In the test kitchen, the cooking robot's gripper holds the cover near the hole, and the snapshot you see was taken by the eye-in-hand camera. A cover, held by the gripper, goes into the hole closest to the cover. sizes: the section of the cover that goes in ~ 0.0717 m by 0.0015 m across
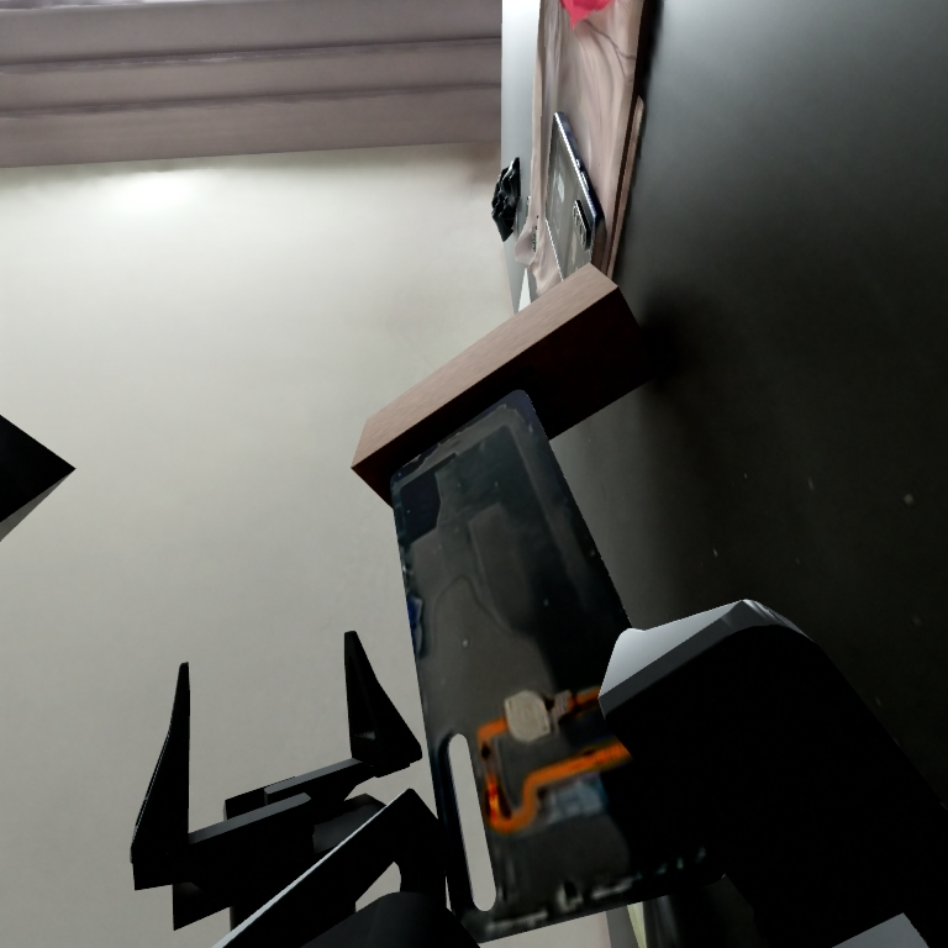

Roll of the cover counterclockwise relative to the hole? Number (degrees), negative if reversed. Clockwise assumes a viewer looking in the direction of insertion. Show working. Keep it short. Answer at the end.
Across its leading end, its midline runs from (393, 473) to (515, 388)
Matched to the hole, that would run from (392, 472) to (515, 389)
So it's rolled about 1° counterclockwise
Answer: 1
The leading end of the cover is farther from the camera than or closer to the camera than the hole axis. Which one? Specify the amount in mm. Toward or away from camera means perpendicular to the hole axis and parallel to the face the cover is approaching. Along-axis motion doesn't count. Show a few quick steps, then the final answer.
Leading end at (451, 432), hole at (461, 415)
Gap along the axis ≈ 9.7 mm
Pushed straight in, it lands at (451, 422)
Its miss has a component of 6.6 px farther from the camera
Scale that way ≈ 2.04 px/mm
Offset = 6.6 / 2.04 = 3.2 mm
Answer: Farther, 3.2 mm
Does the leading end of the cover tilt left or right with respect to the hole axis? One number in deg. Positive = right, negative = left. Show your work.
Leading end at (451, 432)
50 mm back along its center line: (479, 523)
If it were straight, that would be at (450, 502)
The difference has a component of 29.0 px right
At about 2.86 px/mm, that's 29.0 / 2.86 = 10.1 mm
Its back end leans asin(10.1 / 50) = 12° that way, so its leading end points left
Answer: -12
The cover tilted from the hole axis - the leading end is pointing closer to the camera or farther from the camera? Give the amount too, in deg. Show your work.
Leading end at (451, 432)
50 mm back along its center line: (479, 523)
If it were straight, that would be at (450, 502)
The difference has a component of 25.8 px farther from the camera
At about 2.27 px/mm, that's 25.8 / 2.27 = 11.4 mm
Its back end leans asin(11.4 / 50) = 13° that way, so its leading end points closer to the camera
Answer: Closer, 13°
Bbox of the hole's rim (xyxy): [396, 363, 531, 461]
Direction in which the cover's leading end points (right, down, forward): [-0.23, -0.71, 0.67]
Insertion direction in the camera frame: [-0.03, -0.55, 0.84]
